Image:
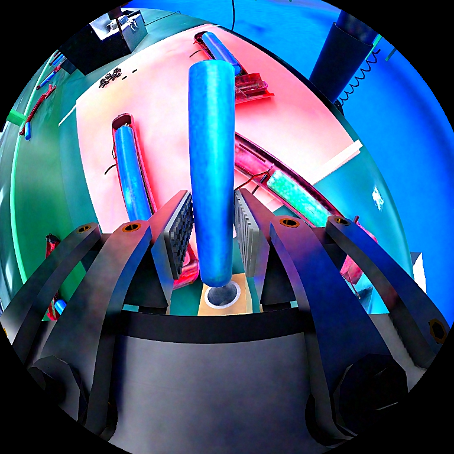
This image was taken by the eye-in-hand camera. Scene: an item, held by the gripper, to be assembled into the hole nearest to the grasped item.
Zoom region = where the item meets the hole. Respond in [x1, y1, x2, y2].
[110, 180, 300, 370]
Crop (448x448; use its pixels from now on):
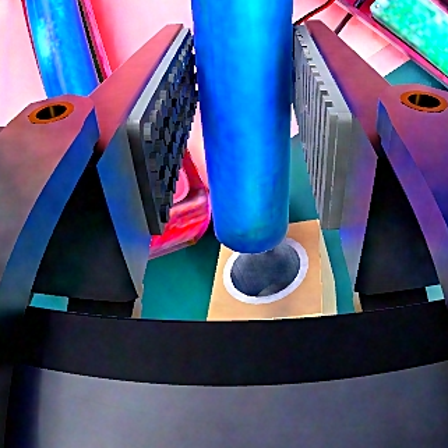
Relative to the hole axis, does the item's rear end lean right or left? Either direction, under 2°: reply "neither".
right
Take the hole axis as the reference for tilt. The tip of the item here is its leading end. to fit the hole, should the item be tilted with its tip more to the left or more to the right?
right
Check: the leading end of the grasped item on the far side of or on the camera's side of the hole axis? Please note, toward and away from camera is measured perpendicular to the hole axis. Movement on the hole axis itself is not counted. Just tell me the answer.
far side
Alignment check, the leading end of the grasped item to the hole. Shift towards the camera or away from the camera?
towards
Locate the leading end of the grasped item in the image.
[251, 230]
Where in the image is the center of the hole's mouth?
[264, 267]
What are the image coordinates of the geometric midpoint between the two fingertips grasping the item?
[244, 67]
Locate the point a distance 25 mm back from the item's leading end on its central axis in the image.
[248, 171]
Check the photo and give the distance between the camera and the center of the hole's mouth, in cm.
14.4 cm
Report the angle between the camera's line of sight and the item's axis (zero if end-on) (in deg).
44.4°
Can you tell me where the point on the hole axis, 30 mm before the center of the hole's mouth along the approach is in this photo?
[239, 207]
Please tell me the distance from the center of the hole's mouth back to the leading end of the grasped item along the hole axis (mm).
15.8 mm
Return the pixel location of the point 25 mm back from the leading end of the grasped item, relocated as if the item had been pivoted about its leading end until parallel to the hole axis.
[228, 173]
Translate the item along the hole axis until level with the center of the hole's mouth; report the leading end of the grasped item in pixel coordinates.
[264, 259]
